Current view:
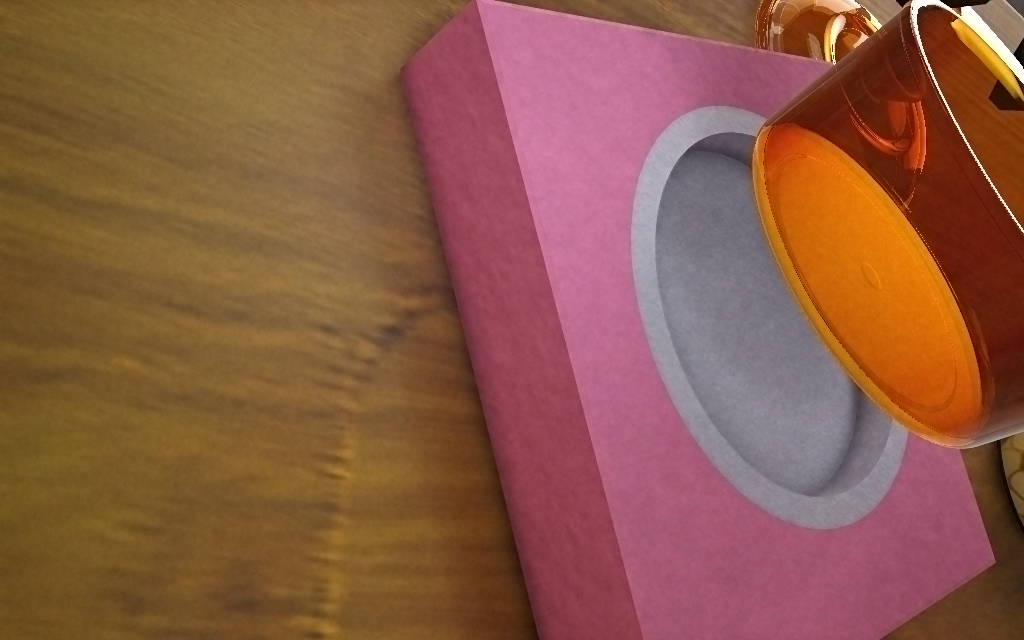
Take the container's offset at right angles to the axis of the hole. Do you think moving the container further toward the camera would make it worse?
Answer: No

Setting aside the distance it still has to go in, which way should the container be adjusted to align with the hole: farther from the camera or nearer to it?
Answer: Nearer

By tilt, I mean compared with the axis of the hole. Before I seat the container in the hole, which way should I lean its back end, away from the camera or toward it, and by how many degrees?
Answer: Toward the camera, by 7 degrees.

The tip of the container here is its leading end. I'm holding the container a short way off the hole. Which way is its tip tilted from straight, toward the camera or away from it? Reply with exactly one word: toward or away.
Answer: toward

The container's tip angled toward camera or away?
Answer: toward

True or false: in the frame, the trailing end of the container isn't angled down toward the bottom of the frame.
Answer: True

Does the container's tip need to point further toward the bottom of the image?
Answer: No
